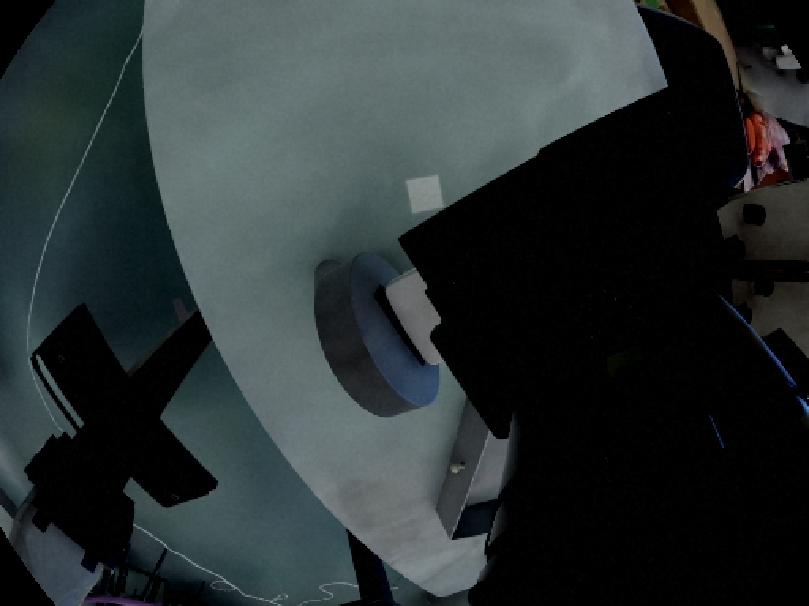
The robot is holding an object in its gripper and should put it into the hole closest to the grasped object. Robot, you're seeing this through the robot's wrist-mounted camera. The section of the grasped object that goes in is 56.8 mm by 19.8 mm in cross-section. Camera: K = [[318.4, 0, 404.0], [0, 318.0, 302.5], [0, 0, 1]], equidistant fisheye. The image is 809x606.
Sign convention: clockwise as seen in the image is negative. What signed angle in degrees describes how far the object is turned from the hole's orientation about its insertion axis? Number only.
-9
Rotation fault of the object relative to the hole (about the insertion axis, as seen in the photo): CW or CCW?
CW
